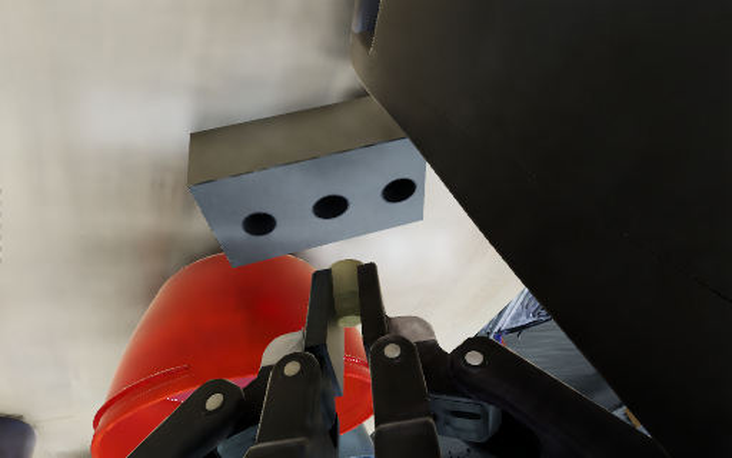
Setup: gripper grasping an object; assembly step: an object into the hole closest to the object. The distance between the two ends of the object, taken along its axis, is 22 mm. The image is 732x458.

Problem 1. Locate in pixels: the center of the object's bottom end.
(347, 268)

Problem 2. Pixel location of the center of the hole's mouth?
(330, 207)

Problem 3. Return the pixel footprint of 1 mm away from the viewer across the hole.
1.7

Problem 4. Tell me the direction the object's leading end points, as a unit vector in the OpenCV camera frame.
[-0.08, -0.72, 0.69]

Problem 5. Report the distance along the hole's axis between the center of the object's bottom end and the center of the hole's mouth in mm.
36 mm

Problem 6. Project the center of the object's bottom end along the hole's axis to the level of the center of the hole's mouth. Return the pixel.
(327, 202)

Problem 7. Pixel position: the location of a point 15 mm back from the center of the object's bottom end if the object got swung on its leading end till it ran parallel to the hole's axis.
(357, 303)

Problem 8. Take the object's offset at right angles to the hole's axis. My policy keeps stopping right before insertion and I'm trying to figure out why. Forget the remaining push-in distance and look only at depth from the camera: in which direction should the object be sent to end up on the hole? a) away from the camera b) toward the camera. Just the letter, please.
a

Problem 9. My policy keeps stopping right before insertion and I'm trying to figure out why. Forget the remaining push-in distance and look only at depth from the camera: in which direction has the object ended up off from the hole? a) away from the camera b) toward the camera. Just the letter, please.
b

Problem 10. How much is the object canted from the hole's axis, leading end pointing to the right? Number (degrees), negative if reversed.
10

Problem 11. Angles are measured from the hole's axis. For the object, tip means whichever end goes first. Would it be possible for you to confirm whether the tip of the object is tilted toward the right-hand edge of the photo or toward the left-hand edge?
It is tilted toward the right-hand edge.
